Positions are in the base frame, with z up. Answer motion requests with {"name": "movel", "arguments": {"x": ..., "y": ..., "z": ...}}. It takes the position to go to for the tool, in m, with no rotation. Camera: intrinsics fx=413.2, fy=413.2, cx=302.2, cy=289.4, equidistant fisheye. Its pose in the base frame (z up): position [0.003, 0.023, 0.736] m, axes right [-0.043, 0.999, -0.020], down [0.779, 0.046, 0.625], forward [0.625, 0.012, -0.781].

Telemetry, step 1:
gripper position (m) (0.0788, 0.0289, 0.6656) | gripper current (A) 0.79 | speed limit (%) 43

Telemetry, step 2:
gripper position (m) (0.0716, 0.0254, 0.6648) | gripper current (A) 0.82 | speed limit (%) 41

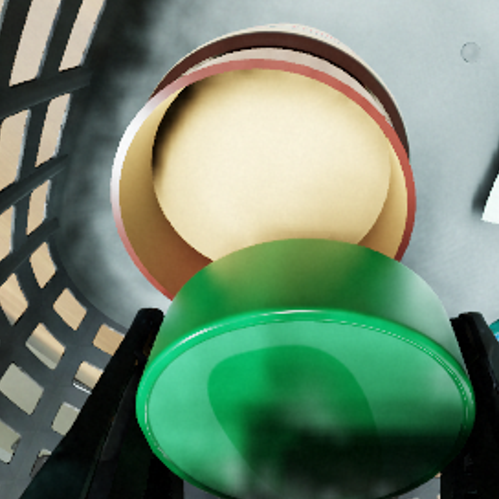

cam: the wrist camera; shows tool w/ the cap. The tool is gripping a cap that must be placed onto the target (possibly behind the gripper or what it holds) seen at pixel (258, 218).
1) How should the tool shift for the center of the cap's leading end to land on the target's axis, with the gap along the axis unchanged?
{"name": "movel", "arguments": {"x": 0.0372, "y": 0.0147, "z": 0.6648}}

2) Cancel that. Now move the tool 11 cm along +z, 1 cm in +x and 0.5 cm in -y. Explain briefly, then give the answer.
Now at (0.0716, 0.0254, 0.6648)
Move by (0.0100, -0.0050, 0.1100)
x: 0.0716 + 0.0100 = 0.0816
y: 0.0254 - 0.0050 = 0.0204
z: 0.6648 + 0.1100 = 0.7748
=> {"name": "movel", "arguments": {"x": 0.0816, "y": 0.0204, "z": 0.7748}}

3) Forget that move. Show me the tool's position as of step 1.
(0.0788, 0.0289, 0.6656)
